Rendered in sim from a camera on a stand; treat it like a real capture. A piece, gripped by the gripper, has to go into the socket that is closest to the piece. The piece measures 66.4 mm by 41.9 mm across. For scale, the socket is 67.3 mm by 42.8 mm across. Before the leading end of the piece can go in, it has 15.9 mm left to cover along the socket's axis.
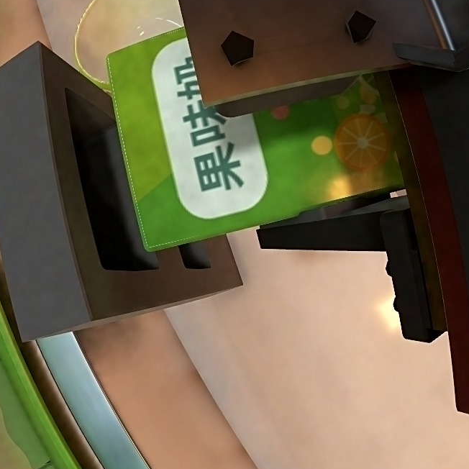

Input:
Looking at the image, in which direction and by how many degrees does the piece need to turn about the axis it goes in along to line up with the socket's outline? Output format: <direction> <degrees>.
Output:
clockwise 10
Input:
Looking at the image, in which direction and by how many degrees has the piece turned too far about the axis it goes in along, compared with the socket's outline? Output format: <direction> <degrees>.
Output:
counterclockwise 10
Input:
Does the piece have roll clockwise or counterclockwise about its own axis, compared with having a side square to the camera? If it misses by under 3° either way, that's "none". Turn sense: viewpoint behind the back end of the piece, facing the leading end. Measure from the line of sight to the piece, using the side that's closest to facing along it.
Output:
Clockwise
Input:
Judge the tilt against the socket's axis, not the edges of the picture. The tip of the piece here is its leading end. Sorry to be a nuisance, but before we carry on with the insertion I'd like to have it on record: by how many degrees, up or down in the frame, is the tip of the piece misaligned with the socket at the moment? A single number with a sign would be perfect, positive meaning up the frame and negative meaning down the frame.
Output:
+7°
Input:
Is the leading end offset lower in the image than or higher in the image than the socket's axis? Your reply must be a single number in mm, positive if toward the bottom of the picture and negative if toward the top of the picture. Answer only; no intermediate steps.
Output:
-4
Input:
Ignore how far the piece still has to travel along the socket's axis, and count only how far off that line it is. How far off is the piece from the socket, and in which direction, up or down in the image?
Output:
4 mm up
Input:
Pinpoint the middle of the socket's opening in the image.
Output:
(111,182)
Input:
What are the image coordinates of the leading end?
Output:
(144,155)
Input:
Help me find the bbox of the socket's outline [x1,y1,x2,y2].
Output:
[63, 84, 160, 271]
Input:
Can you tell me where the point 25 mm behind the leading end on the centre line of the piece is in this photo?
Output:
(211,135)
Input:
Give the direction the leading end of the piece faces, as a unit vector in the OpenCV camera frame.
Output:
[-0.96, 0.24, 0.11]
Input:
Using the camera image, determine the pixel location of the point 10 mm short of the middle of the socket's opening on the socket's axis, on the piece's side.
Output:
(134,171)
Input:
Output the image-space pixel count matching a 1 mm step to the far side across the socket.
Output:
1.1
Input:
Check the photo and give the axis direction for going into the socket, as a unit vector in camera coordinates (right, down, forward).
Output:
[-0.93, 0.35, 0.12]
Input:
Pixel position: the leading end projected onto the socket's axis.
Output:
(148,165)
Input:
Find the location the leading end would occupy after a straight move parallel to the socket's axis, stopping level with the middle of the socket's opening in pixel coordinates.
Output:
(107,173)
